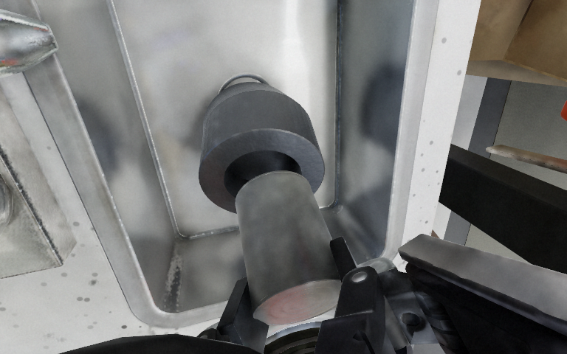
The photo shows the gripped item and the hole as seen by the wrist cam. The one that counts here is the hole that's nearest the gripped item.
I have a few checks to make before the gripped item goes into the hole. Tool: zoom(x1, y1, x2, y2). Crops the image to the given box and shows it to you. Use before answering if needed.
zoom(150, 50, 430, 330)
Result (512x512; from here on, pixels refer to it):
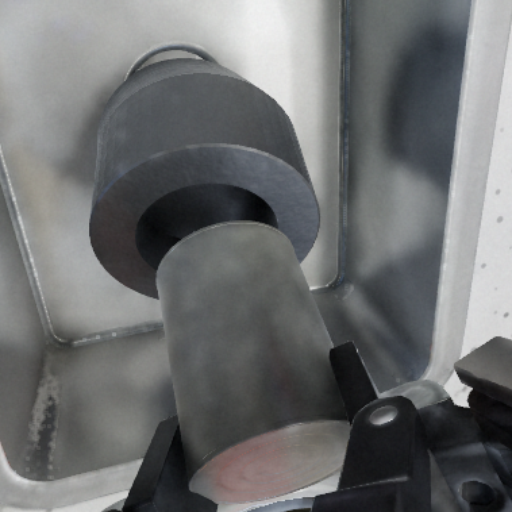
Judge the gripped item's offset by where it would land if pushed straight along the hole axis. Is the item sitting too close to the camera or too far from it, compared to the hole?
Too far
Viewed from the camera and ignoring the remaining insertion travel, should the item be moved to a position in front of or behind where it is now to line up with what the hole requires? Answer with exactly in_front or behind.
in_front
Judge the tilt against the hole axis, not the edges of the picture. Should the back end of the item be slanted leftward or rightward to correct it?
It should be slanted leftward.
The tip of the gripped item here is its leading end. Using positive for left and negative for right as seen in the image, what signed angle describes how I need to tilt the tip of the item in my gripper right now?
-7°
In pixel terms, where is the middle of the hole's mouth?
(207, 237)
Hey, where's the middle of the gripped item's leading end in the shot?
(226, 271)
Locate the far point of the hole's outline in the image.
(213, 281)
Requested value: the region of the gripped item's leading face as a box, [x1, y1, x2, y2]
[155, 219, 294, 314]
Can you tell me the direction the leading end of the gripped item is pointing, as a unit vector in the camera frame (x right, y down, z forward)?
[-0.24, -0.70, 0.68]
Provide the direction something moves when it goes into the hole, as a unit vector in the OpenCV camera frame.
[-0.12, -0.72, 0.68]
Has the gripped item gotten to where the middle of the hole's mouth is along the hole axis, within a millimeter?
no
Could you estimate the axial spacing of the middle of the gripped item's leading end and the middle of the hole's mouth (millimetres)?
13.3 mm
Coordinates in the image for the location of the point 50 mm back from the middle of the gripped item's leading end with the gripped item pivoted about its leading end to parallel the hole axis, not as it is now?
(247, 429)
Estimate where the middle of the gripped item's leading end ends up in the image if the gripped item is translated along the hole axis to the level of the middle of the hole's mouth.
(222, 239)
